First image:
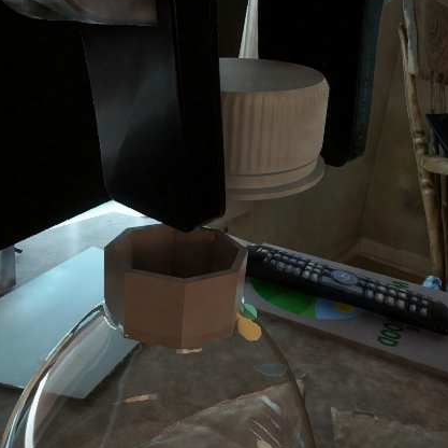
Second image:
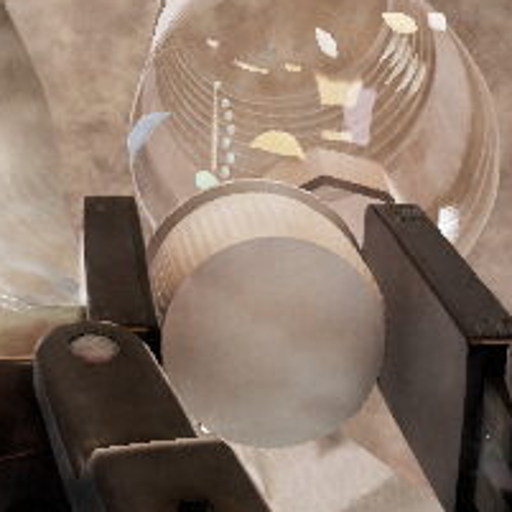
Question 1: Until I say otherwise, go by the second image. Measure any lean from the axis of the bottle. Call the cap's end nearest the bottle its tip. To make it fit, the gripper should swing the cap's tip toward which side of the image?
Right
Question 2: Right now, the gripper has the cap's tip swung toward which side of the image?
Left
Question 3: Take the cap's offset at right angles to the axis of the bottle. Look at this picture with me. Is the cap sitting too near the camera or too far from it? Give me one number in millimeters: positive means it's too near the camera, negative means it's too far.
+2.5 mm
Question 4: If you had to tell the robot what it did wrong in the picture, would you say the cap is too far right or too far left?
I'd say it's too far left.
